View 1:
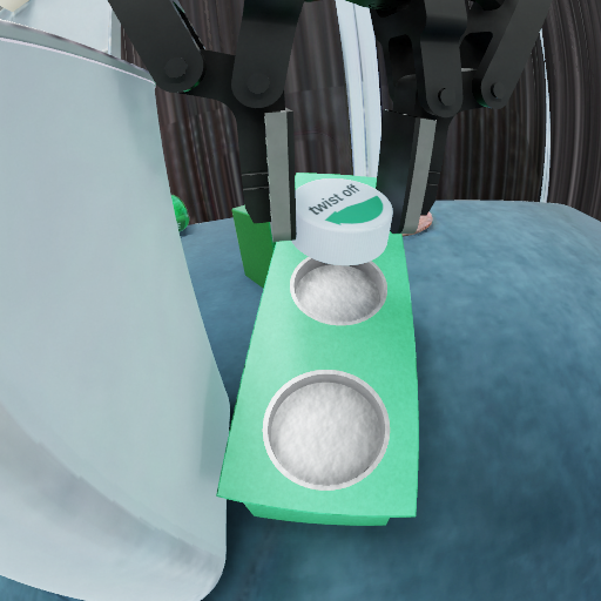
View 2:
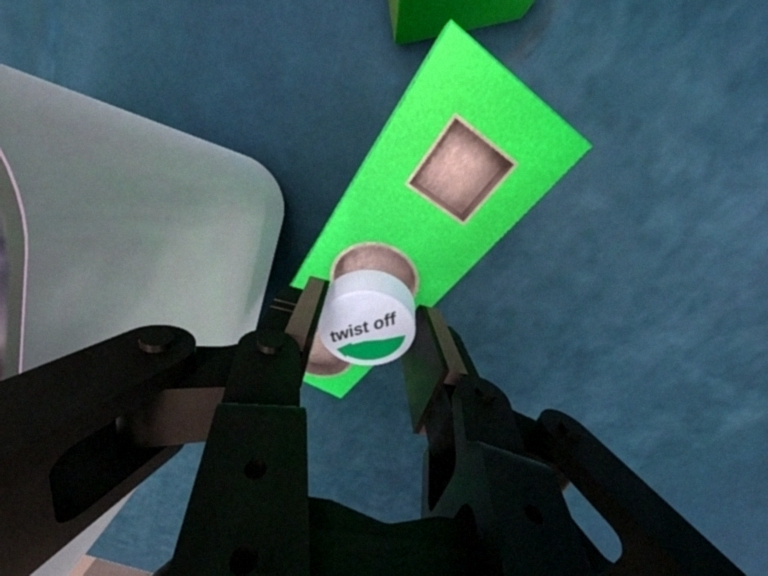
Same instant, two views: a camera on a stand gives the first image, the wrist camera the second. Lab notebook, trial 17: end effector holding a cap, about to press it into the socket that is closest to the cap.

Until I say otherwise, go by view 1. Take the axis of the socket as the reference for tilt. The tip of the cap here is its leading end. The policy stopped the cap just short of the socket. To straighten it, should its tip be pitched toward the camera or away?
Its tip should be pitched away from the camera.

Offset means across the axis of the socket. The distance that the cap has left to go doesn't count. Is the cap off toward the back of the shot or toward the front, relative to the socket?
Toward the back

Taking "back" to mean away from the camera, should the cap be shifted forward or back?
forward

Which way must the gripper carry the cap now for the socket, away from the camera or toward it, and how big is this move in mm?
Toward the camera, 3 mm.

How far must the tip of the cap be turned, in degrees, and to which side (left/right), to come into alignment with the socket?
3 degrees, right

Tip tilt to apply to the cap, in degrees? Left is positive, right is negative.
-3°

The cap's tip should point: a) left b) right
b

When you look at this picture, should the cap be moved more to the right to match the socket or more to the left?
right

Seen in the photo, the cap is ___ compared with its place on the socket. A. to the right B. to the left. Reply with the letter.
B
